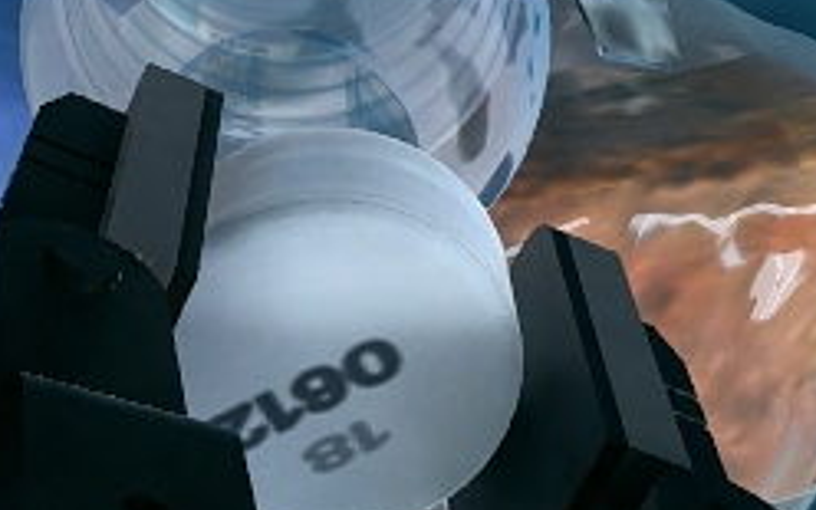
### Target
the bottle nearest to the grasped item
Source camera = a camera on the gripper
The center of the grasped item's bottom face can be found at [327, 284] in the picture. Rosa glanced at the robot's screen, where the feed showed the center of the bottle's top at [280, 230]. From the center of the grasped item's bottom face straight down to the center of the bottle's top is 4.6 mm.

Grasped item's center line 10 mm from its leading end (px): [328, 342]
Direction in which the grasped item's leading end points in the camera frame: [0.01, -0.41, 0.91]
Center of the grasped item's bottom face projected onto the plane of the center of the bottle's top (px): [327, 260]

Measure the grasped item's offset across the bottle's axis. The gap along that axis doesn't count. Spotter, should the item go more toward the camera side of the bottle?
Yes
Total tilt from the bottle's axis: 0 degrees
